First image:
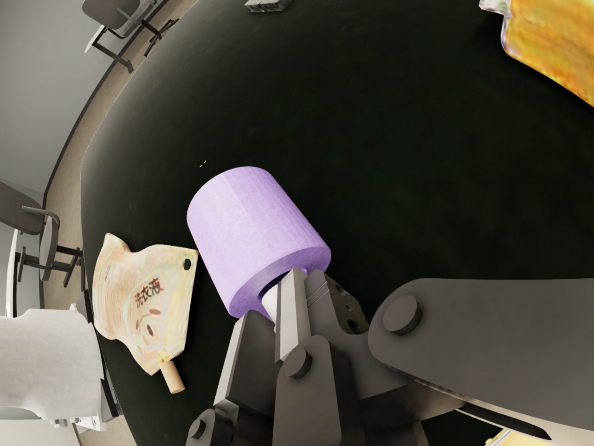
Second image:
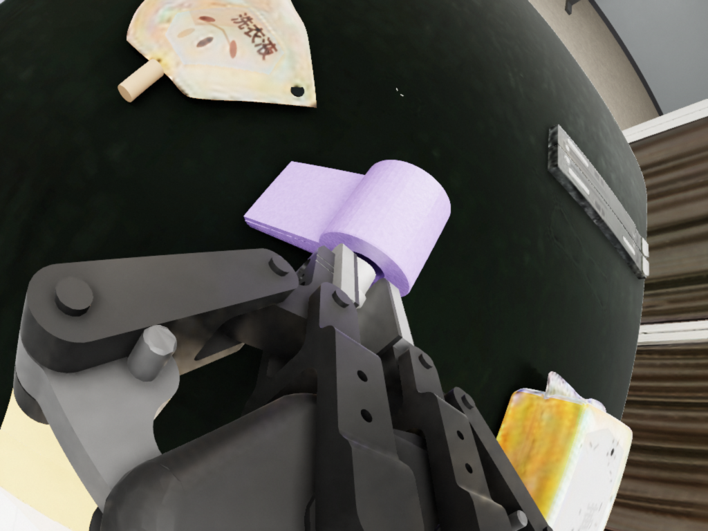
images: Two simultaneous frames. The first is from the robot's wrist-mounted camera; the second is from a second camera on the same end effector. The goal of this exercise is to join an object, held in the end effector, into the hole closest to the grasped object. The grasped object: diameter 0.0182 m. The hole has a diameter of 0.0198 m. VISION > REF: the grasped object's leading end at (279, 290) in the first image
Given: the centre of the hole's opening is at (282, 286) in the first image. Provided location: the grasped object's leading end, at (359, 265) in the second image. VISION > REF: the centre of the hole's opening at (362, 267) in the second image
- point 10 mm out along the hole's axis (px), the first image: (297, 309)
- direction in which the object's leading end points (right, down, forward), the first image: [-0.55, -0.68, 0.48]
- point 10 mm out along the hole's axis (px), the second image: (349, 287)
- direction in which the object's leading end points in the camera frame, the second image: [0.50, -0.78, 0.37]
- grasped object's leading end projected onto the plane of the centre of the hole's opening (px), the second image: (360, 264)
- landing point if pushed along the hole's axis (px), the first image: (278, 289)
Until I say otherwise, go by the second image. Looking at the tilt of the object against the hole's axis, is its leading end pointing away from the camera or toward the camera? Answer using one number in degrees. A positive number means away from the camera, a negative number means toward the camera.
-2
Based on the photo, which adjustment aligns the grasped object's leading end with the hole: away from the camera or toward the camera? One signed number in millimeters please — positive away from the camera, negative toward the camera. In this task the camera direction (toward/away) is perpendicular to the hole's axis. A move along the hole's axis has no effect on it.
1.1
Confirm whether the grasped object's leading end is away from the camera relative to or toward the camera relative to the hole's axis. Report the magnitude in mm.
toward, 1.1 mm
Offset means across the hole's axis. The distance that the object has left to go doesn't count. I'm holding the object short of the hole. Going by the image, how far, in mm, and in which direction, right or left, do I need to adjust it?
1.3 mm, right
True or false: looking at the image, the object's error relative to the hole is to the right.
False
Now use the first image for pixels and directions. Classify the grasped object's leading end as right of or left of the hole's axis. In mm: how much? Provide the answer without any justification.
left, 1.7 mm
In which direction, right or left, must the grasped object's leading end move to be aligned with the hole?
right
